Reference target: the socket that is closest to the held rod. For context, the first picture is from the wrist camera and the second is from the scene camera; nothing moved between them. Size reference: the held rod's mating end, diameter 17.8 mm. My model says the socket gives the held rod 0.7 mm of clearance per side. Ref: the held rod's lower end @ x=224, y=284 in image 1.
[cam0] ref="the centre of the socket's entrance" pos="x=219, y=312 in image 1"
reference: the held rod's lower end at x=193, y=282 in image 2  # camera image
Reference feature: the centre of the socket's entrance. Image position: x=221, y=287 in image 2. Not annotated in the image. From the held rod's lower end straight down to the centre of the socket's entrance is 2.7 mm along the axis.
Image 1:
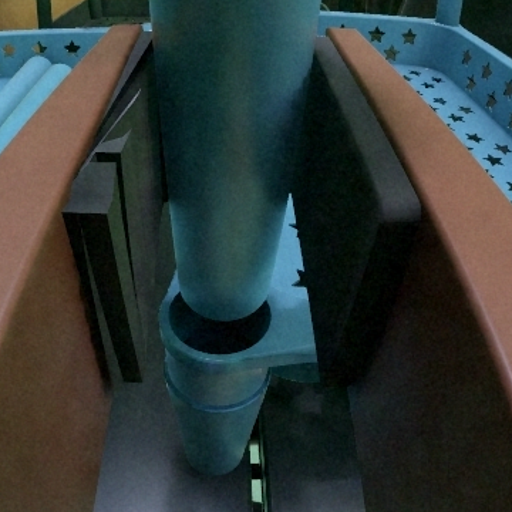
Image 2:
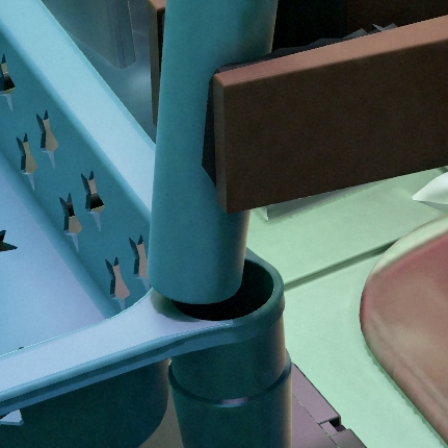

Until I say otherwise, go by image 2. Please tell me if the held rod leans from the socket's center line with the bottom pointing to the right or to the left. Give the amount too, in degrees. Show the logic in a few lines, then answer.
Bottom at x=193, y=282
50 mm back along its center line: x=217, y=42
If it were straight, that would be at x=168, y=53
The difference has a component of 50.3 px to the right
At about 5.69 px/mm, that's 50.3 / 5.69 = 8.8 mm
Its rear end leans asin(8.8 / 50) = 10° that way, so its bottom points to the left
Answer: 10° left
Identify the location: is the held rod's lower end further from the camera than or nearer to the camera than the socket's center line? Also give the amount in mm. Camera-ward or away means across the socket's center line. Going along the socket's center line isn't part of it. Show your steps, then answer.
Image 2: bottom at x=193, y=282, socket at x=221, y=287
Image 1: bottom at x=224, y=284, socket at x=219, y=312
Let g be the gap along the axis, d the offset away from image 2's camera, and s the offset to the right in image 2
s ≈ -5.0 mm
In image 2 it looks 1.5 mm out along the axis: 0.8 g + 0.6 d = 1.5
In image 1 it looks 0.7 mm across the axis (right is positive): 0.94 d - 0.34 s = 0.7
Solving: g = 2.7 mm, d = -1.1 mm
Answer: 1.1 mm nearer
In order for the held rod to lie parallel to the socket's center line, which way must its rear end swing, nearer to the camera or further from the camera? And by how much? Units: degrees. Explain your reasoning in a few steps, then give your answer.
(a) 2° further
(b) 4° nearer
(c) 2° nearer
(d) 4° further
If it were straight, the held rod would be seen about 54° from end-on
It's seen about 58° from end-on
Its rear end leans 58 - 54 = 4° further from the camera, so its bottom points nearer to the camera
Answer: b
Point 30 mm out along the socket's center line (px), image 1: x=223, y=183
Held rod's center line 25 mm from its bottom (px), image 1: x=228, y=196
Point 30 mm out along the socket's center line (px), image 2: x=207, y=154
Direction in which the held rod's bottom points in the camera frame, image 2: [-0.10, 0.87, 0.49]
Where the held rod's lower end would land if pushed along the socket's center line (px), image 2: x=194, y=294
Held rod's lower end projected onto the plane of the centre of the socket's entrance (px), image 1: x=223, y=293
